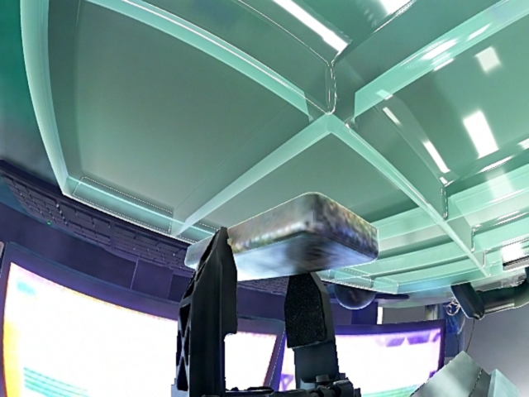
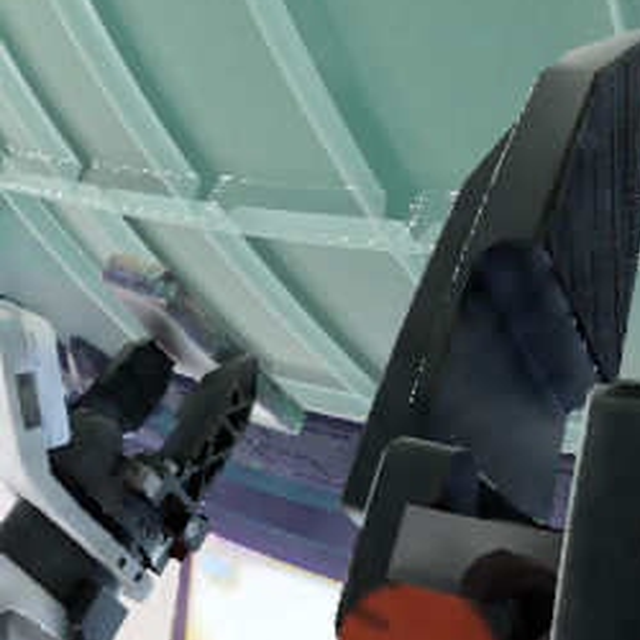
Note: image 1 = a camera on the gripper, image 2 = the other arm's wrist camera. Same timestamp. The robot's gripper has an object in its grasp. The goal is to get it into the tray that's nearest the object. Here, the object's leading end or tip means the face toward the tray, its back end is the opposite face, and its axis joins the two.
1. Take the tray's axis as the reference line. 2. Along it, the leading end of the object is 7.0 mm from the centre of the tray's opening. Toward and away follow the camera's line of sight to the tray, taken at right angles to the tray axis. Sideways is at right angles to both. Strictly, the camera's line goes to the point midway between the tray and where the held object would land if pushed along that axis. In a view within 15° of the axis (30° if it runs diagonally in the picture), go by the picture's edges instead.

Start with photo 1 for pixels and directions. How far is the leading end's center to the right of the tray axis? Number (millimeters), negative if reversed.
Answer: -9.4

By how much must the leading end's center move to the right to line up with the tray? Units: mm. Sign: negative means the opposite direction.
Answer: 9.4

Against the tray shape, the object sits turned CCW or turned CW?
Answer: CW

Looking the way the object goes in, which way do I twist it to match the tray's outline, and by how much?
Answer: Counterclockwise, 2.1°

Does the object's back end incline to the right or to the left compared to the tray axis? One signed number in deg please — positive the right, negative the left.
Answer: 0.0

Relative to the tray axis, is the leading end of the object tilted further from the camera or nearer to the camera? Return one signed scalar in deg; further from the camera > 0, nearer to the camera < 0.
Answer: 1.5

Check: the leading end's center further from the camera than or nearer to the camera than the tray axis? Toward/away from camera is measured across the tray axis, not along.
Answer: nearer
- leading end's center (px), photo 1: (262, 240)
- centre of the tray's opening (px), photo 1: (280, 234)
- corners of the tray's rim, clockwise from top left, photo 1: (175, 236), (332, 132), (436, 222), (264, 263)
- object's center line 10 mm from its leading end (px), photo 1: (260, 258)
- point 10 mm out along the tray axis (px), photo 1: (278, 250)
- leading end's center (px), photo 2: (213, 338)
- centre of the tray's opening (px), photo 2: (235, 329)
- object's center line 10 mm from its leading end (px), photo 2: (204, 357)
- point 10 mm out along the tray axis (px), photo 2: (227, 348)
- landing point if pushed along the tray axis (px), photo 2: (218, 325)
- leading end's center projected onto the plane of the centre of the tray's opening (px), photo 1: (264, 228)

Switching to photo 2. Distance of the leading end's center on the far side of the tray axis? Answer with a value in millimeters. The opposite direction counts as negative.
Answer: 8.6

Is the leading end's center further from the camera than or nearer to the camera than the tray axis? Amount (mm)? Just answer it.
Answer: 8.6 mm further

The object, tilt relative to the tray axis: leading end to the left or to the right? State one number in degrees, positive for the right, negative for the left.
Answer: 1.4

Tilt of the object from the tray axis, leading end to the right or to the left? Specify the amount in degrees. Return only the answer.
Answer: 1.4 degrees right

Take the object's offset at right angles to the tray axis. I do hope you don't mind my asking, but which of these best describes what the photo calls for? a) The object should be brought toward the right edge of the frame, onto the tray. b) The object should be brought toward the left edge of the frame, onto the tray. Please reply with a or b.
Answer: a

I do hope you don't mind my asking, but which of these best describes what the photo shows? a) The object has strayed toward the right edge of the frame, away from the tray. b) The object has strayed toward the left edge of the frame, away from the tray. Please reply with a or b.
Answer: b
